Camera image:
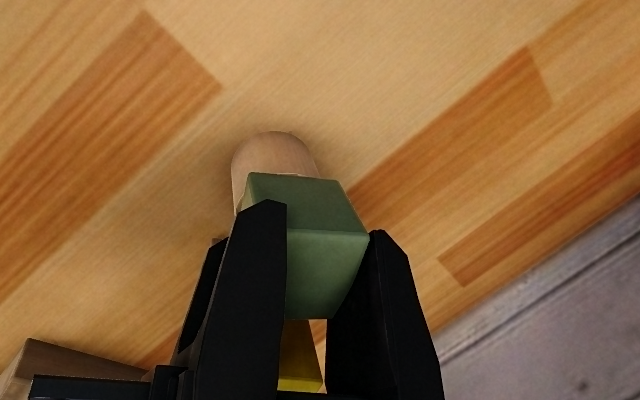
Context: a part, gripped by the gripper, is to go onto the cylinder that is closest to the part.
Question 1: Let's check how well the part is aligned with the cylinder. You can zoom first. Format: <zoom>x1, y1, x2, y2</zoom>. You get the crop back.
<zoom>210, 130, 390, 310</zoom>
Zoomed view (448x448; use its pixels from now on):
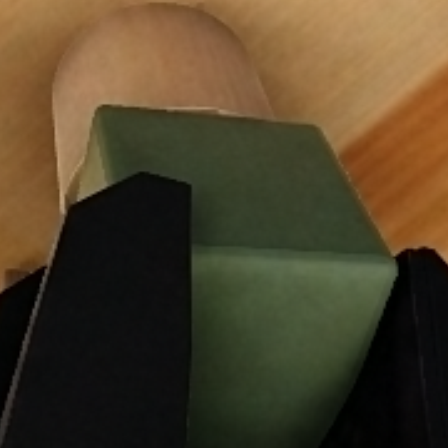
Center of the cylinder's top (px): (184, 212)
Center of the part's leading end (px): (187, 215)
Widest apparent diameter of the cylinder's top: 242 px
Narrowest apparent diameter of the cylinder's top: 193 px
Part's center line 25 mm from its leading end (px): (231, 358)
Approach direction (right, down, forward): [-0.21, -0.54, 0.81]
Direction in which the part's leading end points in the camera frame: [-0.24, -0.53, 0.81]
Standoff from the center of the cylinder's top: 1.2 mm
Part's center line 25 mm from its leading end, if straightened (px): (224, 361)
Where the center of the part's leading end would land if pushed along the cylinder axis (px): (186, 209)
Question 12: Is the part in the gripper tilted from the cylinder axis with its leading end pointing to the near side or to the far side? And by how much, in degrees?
0°
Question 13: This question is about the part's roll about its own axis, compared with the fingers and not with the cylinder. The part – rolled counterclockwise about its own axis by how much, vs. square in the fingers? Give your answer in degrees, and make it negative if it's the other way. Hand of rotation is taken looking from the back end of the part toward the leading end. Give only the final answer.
11
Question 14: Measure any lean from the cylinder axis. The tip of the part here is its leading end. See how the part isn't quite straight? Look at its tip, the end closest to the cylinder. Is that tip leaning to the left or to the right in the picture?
Left
